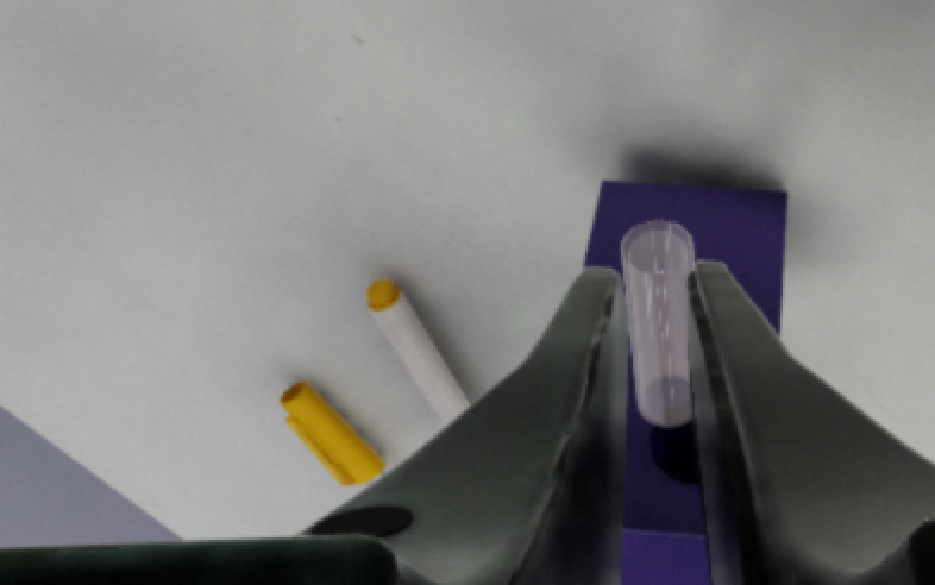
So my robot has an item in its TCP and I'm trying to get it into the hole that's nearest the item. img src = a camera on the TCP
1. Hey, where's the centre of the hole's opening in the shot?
(697, 441)
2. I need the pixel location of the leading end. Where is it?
(669, 399)
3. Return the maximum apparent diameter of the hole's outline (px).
95
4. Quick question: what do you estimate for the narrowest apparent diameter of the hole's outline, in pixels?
82
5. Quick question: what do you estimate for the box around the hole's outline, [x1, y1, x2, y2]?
[649, 401, 744, 484]
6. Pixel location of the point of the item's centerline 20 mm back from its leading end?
(662, 316)
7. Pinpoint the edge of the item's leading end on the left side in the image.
(637, 401)
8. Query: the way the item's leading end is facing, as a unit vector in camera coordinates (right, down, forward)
[0.03, 0.70, 0.71]
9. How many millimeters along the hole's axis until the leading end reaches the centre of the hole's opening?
5.3 mm
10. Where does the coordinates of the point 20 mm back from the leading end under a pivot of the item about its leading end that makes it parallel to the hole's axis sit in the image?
(664, 317)
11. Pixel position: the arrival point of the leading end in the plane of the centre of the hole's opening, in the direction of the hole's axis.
(670, 418)
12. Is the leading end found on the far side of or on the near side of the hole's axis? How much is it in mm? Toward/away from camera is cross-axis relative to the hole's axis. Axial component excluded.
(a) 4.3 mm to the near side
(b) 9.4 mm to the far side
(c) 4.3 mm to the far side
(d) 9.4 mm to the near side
c
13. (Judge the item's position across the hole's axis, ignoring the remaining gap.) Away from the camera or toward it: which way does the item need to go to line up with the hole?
toward
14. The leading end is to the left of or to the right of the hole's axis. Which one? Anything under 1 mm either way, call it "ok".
left
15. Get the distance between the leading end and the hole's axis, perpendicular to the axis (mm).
5.8
